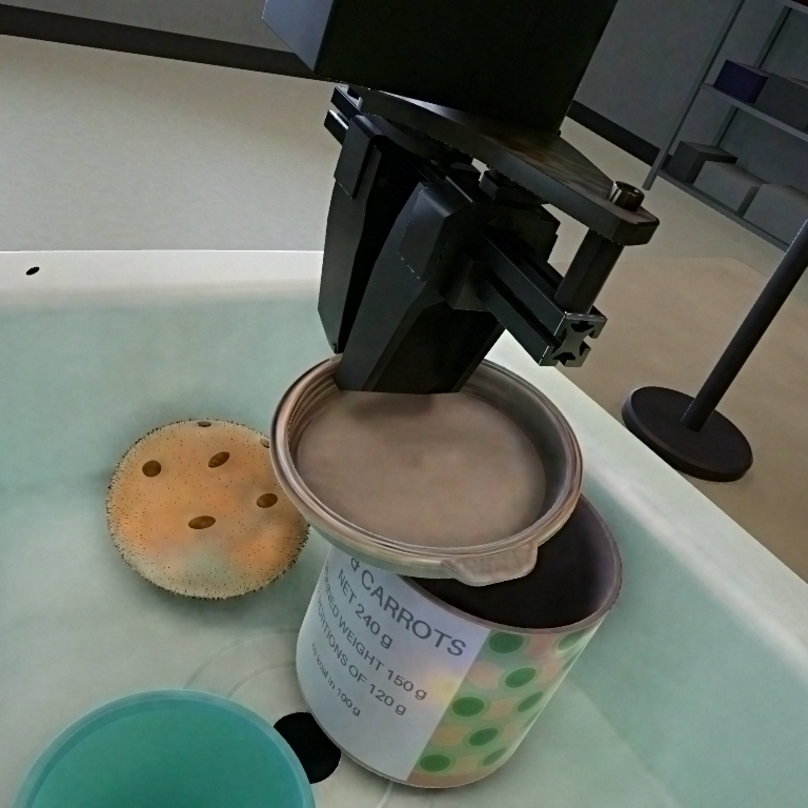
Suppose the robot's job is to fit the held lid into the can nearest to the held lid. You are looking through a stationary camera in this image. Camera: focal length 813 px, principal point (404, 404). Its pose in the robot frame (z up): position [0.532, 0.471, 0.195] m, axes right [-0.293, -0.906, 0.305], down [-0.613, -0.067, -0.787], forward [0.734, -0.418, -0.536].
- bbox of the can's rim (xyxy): [363, 434, 614, 627]
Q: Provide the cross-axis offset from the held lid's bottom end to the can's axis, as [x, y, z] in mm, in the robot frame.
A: [-6.4, -17.9, 0.0]
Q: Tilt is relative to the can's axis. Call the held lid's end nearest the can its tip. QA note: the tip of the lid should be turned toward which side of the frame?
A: Left
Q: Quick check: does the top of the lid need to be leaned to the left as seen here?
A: No.
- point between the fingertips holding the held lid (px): (372, 371)
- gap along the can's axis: 9 mm
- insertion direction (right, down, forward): [-0.31, 0.79, 0.54]
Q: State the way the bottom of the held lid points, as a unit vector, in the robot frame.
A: [0.05, -0.21, -0.98]
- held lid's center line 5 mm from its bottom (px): (425, 451)
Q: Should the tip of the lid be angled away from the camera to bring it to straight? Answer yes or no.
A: no
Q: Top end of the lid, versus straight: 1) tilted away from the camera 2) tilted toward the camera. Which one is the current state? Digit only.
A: 2
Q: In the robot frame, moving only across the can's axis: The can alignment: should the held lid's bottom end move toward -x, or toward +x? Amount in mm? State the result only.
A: 6 mm -x
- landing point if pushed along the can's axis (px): (409, 497)
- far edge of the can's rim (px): (516, 452)
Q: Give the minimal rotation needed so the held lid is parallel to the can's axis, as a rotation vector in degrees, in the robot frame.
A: [12, 3, 0]
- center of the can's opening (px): (490, 519)
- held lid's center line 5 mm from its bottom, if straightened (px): (430, 450)
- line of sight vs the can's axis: 53 degrees
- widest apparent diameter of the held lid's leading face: 276 px
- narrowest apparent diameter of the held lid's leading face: 194 px
